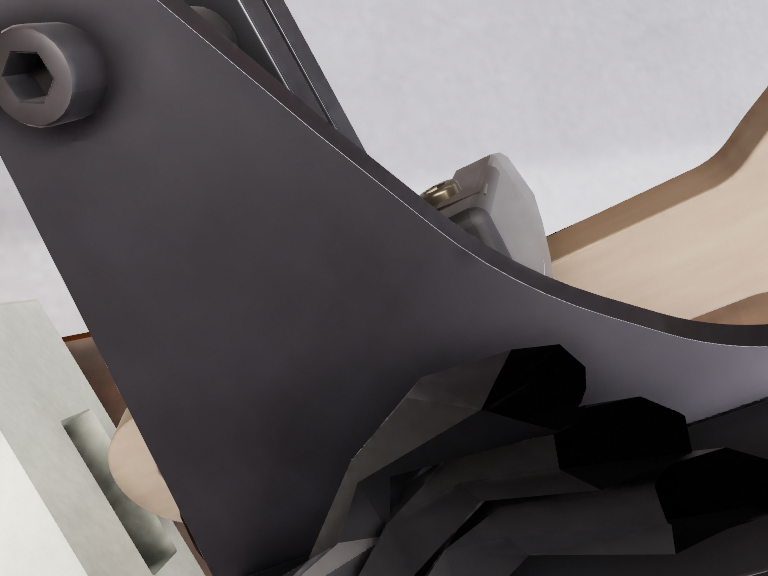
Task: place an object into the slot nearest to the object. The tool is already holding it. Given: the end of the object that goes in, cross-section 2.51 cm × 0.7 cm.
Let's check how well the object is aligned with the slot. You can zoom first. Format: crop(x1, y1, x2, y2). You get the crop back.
crop(0, 326, 250, 576)
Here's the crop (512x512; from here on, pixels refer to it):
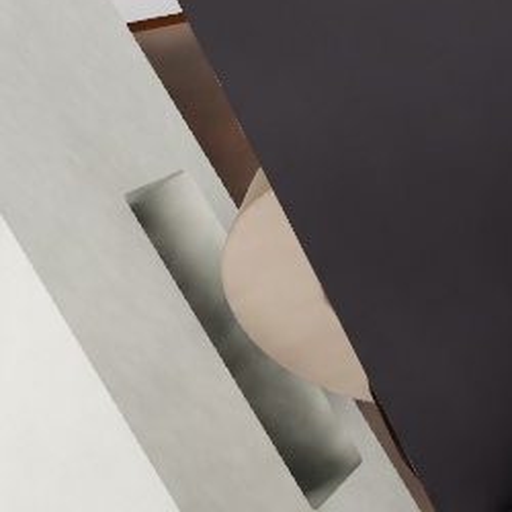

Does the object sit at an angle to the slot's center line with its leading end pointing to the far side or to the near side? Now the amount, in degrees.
far side, 9°

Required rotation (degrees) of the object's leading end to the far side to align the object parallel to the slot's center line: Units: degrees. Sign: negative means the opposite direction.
-9

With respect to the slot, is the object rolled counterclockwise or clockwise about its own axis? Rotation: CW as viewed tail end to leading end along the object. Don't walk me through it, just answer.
counterclockwise

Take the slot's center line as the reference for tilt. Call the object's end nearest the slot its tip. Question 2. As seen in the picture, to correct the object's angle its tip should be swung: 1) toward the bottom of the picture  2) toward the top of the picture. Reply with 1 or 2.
1

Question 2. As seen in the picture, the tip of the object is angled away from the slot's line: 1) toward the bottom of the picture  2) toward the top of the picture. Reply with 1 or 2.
2

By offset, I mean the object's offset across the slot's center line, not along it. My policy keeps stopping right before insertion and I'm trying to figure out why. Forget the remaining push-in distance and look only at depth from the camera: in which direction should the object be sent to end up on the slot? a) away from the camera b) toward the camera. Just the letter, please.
b

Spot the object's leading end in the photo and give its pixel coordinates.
(270, 315)

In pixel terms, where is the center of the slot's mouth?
(247, 333)

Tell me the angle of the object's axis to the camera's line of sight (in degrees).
52°

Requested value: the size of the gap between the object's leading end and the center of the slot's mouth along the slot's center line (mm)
1.4 mm

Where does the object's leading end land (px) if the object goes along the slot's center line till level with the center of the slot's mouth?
(256, 324)

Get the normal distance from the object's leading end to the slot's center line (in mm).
1.7 mm
